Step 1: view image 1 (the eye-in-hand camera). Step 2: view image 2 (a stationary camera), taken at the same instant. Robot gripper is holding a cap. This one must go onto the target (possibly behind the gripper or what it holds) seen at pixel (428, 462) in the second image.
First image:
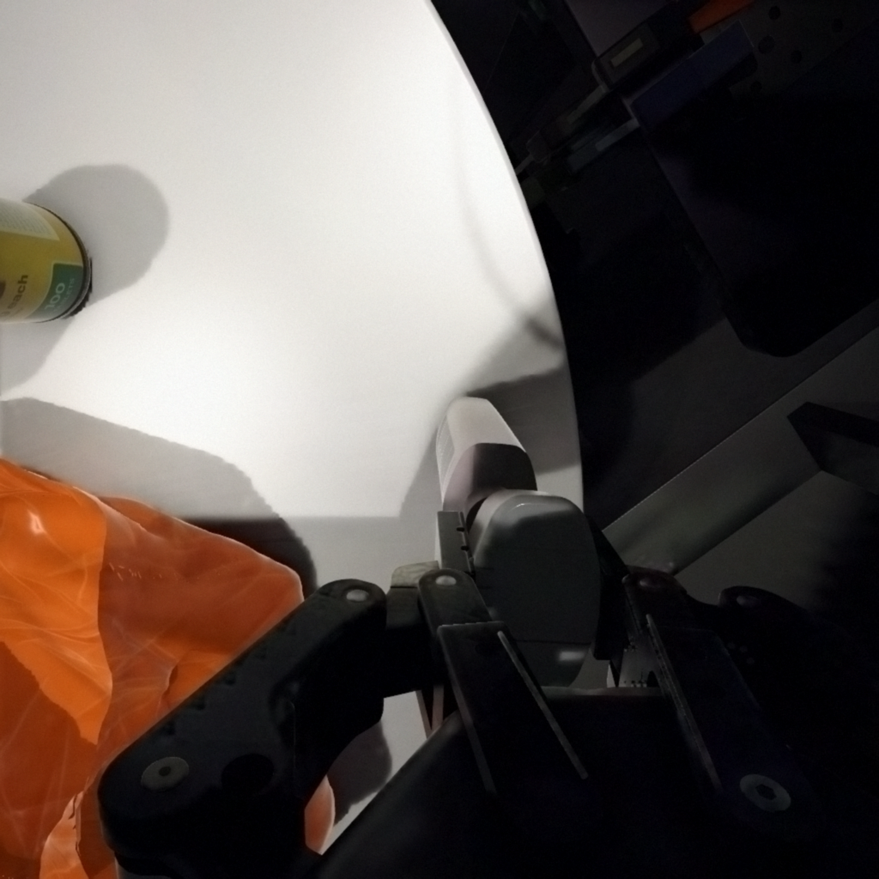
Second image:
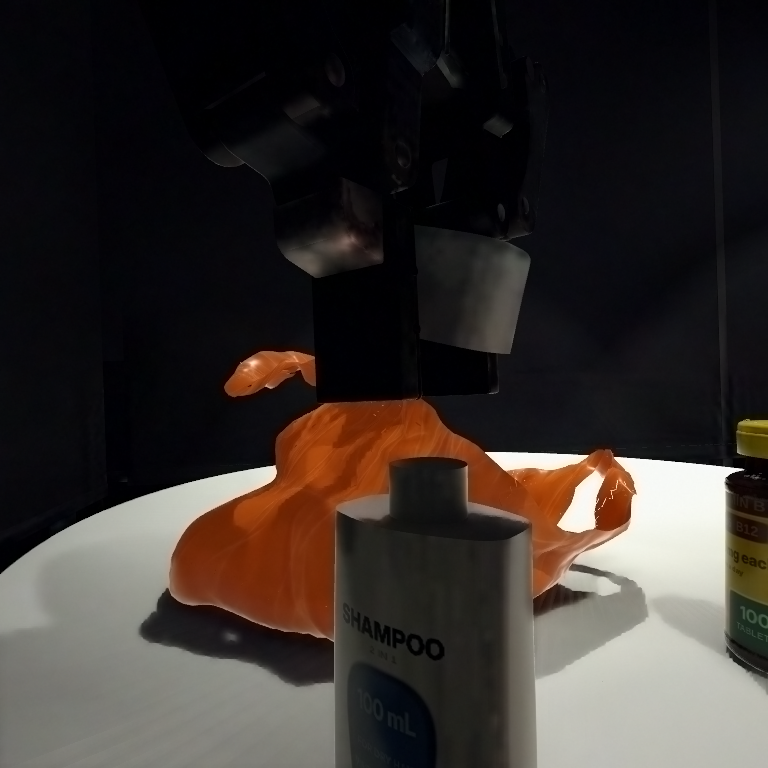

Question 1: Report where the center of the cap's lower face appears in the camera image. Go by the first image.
(519, 576)

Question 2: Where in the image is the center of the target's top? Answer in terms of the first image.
(495, 523)

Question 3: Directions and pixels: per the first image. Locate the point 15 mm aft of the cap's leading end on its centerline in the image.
(531, 590)

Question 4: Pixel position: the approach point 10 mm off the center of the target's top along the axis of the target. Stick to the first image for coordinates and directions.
(499, 536)

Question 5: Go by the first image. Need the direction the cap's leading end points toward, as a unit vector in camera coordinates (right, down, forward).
[-0.06, 0.01, 1.00]

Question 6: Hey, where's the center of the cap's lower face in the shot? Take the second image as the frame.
(409, 333)

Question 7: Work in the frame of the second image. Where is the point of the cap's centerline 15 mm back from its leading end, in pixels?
(422, 267)

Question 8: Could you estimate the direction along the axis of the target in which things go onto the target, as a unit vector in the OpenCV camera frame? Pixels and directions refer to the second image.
[0.00, 1.00, 0.00]

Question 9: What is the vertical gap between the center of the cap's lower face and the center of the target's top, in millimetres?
29

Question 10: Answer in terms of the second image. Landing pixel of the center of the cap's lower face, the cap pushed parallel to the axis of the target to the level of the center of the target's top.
(409, 462)

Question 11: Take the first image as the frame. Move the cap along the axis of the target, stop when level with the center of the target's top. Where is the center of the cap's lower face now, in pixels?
(504, 533)

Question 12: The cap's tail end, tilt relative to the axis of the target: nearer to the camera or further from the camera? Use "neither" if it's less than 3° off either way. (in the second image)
nearer

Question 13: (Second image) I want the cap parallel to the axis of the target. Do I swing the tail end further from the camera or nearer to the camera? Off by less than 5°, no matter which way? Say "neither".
further

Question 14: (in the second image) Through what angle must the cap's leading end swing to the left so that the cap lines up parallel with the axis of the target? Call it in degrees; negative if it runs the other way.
-11

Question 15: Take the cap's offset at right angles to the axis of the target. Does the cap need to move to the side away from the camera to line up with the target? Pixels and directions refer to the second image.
Yes
